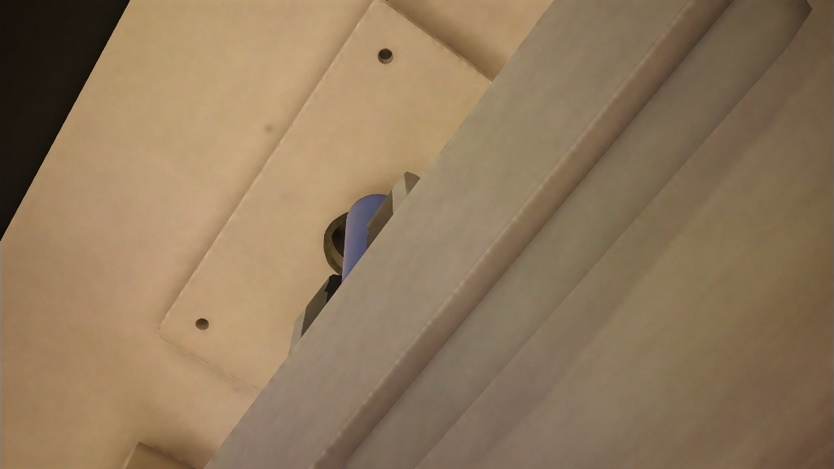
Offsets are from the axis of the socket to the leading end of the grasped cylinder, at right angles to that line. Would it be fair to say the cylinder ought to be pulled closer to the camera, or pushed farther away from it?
pushed

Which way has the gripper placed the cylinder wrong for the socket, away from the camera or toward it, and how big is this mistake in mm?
Toward the camera, 9.5 mm.

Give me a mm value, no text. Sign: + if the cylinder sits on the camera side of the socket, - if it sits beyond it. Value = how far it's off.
9.5

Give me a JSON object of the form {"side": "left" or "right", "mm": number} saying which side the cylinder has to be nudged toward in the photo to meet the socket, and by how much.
{"side": "left", "mm": 3.6}
